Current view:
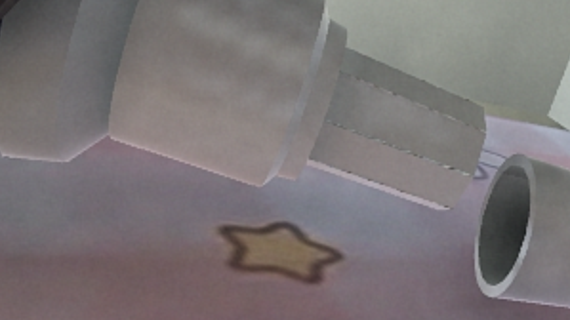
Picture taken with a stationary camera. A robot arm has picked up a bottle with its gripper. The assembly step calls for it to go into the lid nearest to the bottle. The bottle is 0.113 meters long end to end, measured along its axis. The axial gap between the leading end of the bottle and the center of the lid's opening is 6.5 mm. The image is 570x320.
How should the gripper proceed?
Swing the bottle's tail end 7° down in the image, pivoting on its leading end. Shift the bottle 6.7 mm down in the image and 2.3 mm closer to the camera. Then guide it straight in.
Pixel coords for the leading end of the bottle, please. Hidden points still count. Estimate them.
(460, 159)
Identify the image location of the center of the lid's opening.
(502, 225)
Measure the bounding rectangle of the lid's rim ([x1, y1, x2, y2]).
[478, 164, 529, 285]
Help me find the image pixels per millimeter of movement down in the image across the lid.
8.0
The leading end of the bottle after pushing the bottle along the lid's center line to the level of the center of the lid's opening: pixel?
(508, 172)
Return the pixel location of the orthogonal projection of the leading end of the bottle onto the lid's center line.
(453, 214)
